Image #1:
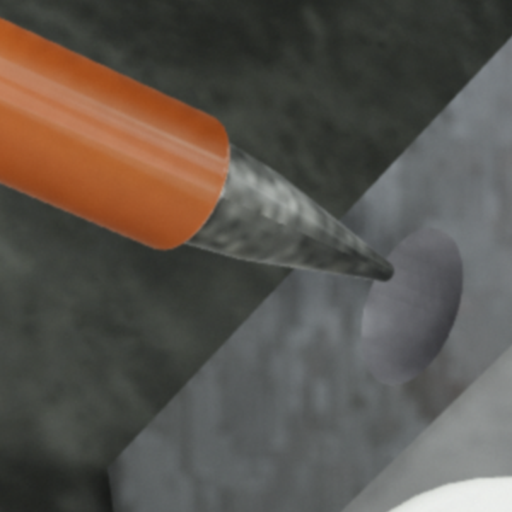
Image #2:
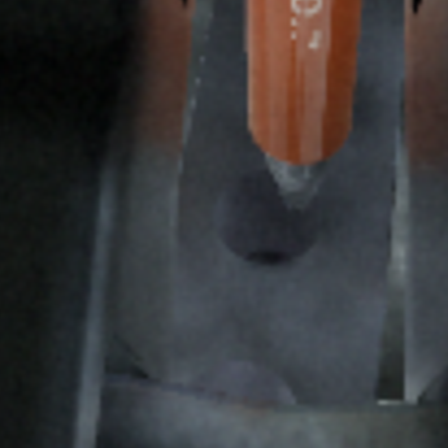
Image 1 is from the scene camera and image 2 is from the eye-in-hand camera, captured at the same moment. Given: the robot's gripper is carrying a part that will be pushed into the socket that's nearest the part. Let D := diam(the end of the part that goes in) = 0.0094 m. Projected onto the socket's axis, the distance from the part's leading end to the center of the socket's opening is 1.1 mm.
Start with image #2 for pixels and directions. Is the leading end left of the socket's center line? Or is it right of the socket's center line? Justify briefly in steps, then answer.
Leading end at [296, 212], socket at [268, 215]
Gap along the axis ≈ 1.1 mm
Pushed straight in, it lands at [296, 216]
Its miss has a component of 28.1 px right
Scale that way ≈ 7.69 px/mm
Offset = 28.1 / 7.69 = 3.7 mm
Answer: Right
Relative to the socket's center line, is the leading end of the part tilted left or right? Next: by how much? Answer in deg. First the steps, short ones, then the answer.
Leading end at [296, 212]
30 mm back along its center line: [300, 86]
If it were straight, that would be at [299, 74]
The difference has a component of 1.5 px right
At about 8.83 px/mm, that's 1.5 / 8.83 = 0.2 mm
Its rear end leans asin(0.2 / 30) = 0° that way
Answer: 0°
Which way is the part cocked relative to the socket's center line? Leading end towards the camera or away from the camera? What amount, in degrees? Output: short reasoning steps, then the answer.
If it were straight, the part would be seen about 31° from end-on
It's seen about 28° from end-on
Its rear end leans 31 - 28 = 3° towards the camera, so its leading end points away from the camera
Answer: 3° away
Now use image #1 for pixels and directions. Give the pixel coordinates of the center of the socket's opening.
[411, 305]
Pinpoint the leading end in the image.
[391, 274]
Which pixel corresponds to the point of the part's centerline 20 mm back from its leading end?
[209, 194]
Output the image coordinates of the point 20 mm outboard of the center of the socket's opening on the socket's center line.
[221, 236]
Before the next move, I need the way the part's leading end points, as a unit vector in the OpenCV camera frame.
[0.75, 0.35, 0.56]
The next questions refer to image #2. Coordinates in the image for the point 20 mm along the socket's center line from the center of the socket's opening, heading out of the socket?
[267, 128]
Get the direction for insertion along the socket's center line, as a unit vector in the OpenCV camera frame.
[0.08, 0.65, 0.75]
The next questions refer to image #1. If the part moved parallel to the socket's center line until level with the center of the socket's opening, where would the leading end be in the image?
[400, 278]
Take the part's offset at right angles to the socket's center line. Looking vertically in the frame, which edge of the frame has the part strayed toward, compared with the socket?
The top edge
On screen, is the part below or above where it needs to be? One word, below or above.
above
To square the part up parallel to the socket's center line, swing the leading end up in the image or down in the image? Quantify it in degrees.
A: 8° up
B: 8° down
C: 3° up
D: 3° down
C
